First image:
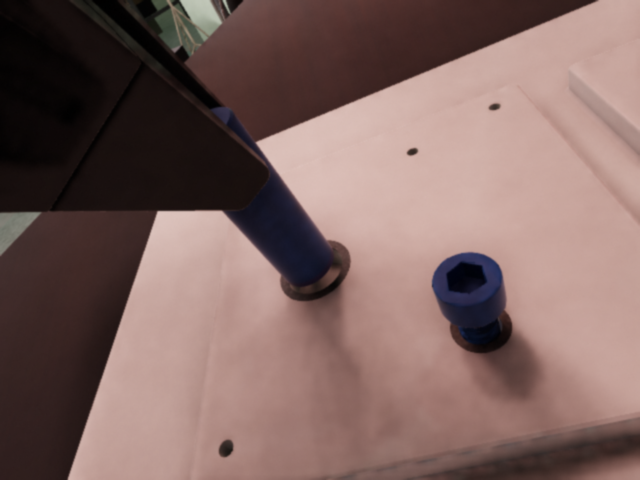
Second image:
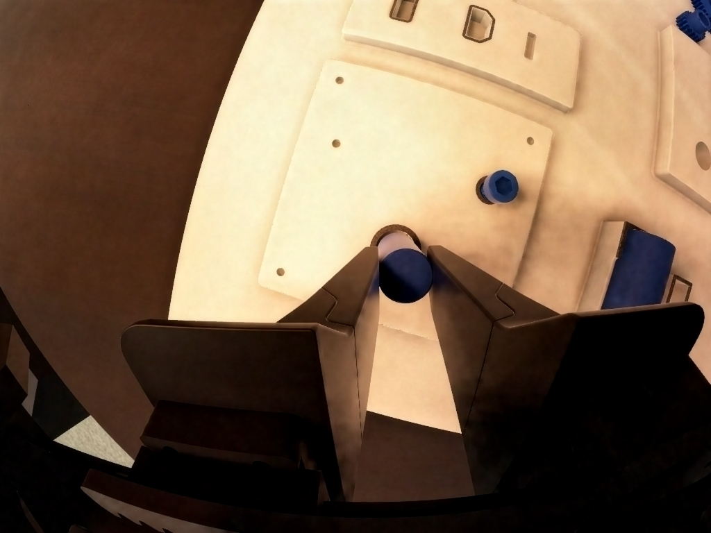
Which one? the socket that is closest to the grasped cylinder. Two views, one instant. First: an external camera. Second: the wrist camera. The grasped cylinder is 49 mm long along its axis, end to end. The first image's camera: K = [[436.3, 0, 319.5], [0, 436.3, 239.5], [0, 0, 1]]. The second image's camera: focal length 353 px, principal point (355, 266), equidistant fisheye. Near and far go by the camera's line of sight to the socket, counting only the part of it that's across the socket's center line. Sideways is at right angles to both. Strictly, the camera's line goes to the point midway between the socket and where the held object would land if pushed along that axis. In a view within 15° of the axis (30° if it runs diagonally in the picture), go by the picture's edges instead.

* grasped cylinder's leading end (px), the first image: (309, 263)
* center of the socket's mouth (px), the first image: (314, 269)
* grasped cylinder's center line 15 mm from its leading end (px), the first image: (282, 231)
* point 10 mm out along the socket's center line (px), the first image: (300, 246)
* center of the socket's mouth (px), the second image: (395, 250)
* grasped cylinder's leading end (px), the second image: (396, 251)
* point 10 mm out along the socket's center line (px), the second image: (396, 251)
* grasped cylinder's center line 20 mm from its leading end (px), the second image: (399, 259)
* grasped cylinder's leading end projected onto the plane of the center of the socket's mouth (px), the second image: (395, 251)
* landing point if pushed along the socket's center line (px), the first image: (313, 270)
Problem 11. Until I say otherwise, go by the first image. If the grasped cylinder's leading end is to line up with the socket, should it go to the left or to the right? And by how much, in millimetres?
right, 0.5 mm
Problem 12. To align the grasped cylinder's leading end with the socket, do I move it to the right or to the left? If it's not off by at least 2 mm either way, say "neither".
neither
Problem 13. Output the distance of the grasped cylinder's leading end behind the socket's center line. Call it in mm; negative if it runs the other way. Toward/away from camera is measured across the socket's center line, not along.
-0.1
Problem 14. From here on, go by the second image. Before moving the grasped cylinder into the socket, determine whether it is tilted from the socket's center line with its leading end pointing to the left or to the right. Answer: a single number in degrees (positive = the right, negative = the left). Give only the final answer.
-1
